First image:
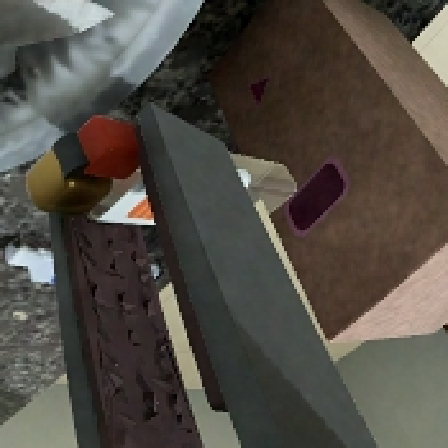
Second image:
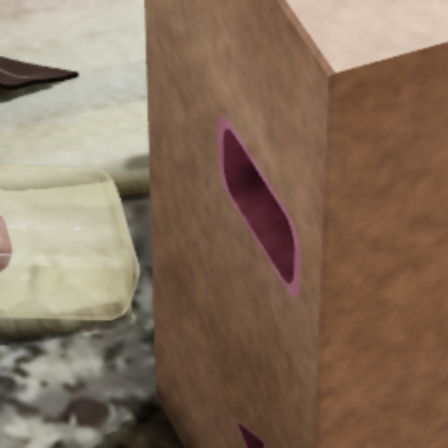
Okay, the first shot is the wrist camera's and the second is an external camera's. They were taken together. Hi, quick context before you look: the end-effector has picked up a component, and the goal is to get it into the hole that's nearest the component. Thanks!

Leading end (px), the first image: (267, 197)
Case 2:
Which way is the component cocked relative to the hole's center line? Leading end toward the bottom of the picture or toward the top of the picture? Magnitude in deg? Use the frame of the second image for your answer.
Down, 18 deg
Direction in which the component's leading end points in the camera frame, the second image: [0.88, 0.01, 0.48]
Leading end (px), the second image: (123, 243)
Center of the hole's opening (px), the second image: (258, 205)
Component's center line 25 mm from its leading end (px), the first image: (213, 190)
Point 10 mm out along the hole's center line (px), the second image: (184, 227)
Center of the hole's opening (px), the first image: (315, 197)
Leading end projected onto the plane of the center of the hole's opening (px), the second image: (263, 202)
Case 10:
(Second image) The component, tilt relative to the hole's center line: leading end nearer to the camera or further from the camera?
Further
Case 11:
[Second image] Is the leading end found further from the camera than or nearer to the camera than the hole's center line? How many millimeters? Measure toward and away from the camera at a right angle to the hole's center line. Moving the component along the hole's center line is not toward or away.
Nearer, 3 mm
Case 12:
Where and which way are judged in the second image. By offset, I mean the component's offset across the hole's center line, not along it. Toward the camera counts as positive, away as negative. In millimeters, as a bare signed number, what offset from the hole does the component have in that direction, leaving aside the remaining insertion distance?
3
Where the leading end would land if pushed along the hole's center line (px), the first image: (315, 206)
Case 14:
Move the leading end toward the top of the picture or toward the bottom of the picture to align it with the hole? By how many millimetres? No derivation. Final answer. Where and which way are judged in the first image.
Up, 3 mm
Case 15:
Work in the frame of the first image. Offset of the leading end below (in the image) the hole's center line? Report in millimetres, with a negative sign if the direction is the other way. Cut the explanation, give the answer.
+3
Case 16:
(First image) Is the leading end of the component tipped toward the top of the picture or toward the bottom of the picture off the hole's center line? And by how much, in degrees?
Up, 2 deg
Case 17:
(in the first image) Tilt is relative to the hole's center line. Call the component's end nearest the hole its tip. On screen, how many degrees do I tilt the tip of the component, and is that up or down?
2°, down
